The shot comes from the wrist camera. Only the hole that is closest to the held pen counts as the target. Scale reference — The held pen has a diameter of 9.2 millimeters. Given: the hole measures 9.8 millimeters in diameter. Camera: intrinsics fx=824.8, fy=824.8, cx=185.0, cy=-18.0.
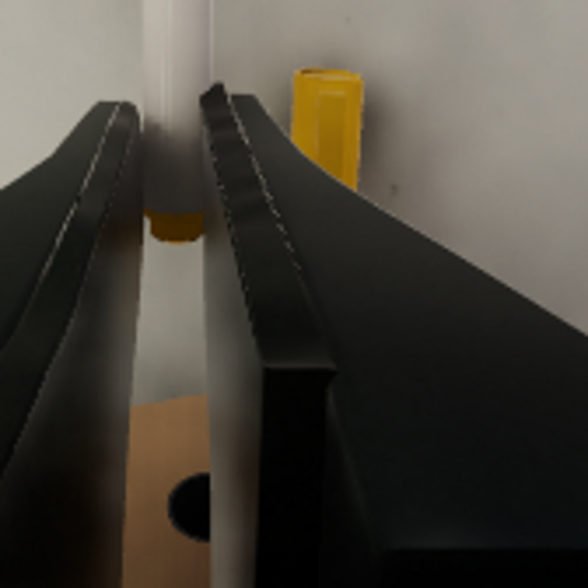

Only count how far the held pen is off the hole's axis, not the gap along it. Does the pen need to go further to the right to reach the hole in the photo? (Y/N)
Y

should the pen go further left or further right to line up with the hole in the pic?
further right

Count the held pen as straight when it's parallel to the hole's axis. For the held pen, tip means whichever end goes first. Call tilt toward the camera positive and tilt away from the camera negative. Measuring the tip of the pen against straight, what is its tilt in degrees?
+11°

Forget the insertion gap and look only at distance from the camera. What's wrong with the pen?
Too far from the camera.

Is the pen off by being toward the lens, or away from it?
Away from the lens, 8 mm.
